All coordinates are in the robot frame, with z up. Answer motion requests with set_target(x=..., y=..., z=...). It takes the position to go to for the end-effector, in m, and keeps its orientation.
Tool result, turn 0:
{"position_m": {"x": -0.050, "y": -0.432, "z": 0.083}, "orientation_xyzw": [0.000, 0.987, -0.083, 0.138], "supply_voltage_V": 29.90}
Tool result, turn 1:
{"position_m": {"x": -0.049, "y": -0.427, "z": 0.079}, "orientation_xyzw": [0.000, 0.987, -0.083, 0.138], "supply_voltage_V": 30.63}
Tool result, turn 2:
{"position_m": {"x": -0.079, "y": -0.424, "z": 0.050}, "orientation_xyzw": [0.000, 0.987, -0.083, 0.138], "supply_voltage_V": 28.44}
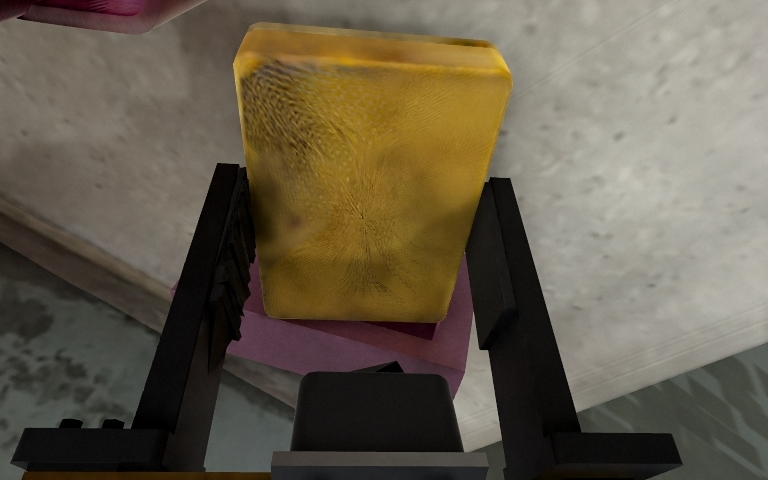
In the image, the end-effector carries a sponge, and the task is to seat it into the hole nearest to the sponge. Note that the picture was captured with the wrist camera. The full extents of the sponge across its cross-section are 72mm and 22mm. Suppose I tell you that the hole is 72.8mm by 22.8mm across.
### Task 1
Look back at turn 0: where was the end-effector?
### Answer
{"x": -0.050, "y": -0.432, "z": 0.083}

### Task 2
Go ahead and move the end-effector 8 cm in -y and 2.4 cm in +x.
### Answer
set_target(x=-0.055, y=-0.504, z=0.050)
